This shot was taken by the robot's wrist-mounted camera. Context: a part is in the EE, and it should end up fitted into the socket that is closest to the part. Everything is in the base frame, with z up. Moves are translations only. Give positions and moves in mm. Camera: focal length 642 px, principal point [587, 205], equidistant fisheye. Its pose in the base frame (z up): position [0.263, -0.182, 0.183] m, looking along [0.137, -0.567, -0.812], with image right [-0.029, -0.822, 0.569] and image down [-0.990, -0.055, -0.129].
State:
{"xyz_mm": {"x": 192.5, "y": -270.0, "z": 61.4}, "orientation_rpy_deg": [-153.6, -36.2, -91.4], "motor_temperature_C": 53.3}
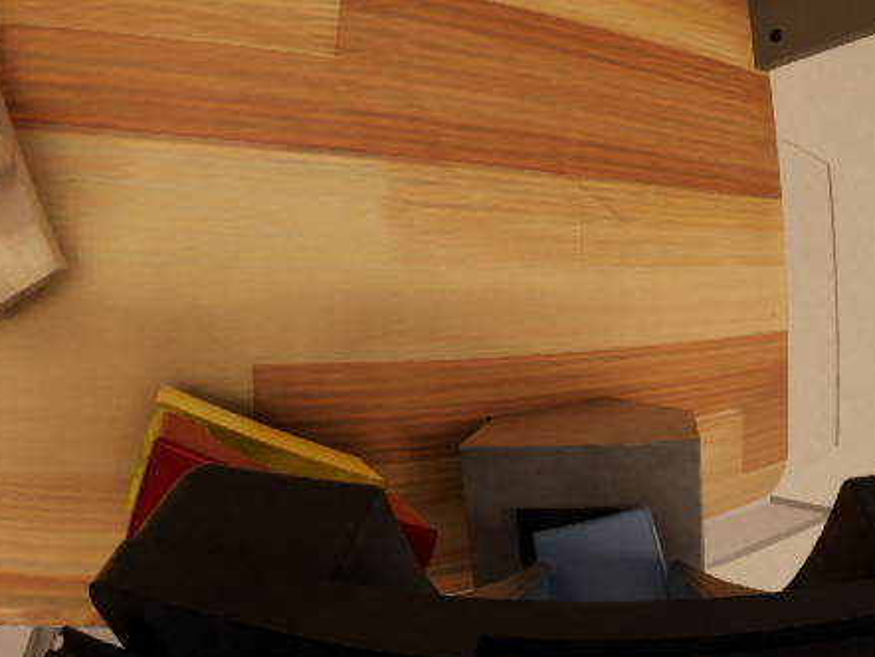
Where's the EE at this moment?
{"x": 192.5, "y": -270.0, "z": 61.4}
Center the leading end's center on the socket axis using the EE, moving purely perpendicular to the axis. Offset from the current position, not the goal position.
{"x": 0.6, "y": 8.5, "z": -7.4}
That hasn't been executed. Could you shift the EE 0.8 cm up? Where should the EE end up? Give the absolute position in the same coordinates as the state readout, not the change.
{"x": 192.5, "y": -270.0, "z": 69.4}
